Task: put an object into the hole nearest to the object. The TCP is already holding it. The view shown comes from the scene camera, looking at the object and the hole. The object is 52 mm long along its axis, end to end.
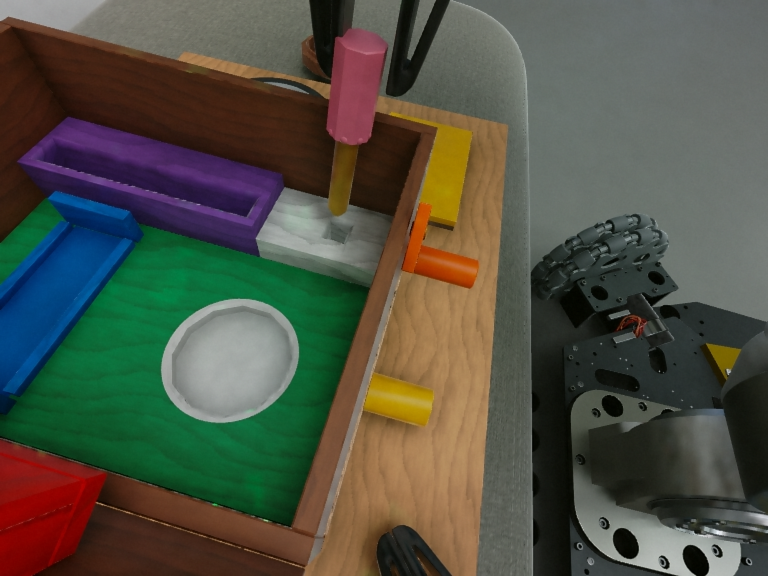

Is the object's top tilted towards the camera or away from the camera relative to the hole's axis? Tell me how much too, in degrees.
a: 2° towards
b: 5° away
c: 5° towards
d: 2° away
b
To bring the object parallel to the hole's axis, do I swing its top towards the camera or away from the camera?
Towards
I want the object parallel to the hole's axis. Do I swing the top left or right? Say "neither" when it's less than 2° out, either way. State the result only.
Left
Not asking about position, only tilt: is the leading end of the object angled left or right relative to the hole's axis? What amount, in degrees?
6° left
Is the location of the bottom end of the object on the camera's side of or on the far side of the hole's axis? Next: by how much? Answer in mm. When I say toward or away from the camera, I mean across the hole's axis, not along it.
0 mm
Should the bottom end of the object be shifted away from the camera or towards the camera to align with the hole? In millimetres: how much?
0 mm
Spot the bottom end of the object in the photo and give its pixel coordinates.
[336, 213]
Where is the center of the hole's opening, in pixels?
[337, 230]
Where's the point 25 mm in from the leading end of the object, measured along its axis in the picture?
[346, 146]
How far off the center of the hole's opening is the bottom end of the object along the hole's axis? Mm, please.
9 mm
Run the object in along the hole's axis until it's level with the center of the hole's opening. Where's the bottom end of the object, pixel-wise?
[336, 231]
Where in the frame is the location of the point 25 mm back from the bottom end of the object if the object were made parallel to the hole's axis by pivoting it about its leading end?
[337, 149]
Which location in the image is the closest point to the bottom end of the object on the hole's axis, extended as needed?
[337, 212]
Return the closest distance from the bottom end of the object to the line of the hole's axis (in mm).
0
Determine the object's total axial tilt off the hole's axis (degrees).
7
